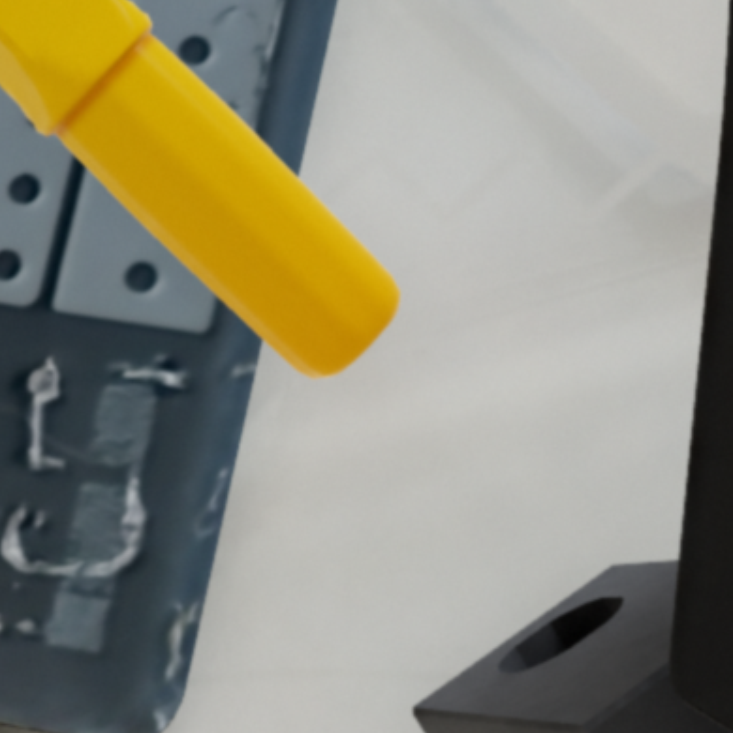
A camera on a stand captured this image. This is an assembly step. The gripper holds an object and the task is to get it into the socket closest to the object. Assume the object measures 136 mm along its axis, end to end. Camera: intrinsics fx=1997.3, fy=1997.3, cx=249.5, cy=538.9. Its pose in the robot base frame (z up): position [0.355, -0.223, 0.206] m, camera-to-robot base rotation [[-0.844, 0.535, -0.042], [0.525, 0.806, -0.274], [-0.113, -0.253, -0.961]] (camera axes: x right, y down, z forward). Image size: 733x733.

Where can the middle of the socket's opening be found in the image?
(559, 634)

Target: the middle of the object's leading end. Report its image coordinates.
(364, 343)

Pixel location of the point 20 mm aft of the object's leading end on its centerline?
(195, 176)

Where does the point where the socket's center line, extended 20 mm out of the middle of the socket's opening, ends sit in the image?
(441, 440)

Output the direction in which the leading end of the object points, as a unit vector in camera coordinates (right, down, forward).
[0.71, 0.68, 0.19]

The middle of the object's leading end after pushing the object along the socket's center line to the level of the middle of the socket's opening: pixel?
(551, 647)

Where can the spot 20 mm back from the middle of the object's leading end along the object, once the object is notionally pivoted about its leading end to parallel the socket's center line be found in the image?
(239, 139)

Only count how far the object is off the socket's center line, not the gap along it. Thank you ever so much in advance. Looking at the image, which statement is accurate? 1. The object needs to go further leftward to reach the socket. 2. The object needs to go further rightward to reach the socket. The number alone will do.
2

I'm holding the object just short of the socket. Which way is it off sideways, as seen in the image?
Left.

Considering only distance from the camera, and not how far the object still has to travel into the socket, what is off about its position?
It is too close to the camera

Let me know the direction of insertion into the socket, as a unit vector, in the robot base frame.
[0.00, 0.93, -0.38]

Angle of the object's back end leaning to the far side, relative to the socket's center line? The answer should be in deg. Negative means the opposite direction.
-6.4

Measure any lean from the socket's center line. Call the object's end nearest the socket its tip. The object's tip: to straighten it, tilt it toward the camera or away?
Toward, by 6.4°.

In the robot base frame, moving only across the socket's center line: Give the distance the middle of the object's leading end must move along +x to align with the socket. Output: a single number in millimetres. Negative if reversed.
-2

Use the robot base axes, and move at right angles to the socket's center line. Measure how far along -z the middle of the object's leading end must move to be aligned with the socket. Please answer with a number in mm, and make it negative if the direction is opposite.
2

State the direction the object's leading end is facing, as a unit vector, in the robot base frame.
[-0.25, 0.87, -0.43]

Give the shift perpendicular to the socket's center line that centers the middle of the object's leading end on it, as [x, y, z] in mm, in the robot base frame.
[-1.6, -0.9, -2.2]

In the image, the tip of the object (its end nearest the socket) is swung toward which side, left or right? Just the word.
right

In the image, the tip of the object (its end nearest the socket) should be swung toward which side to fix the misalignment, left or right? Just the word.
left
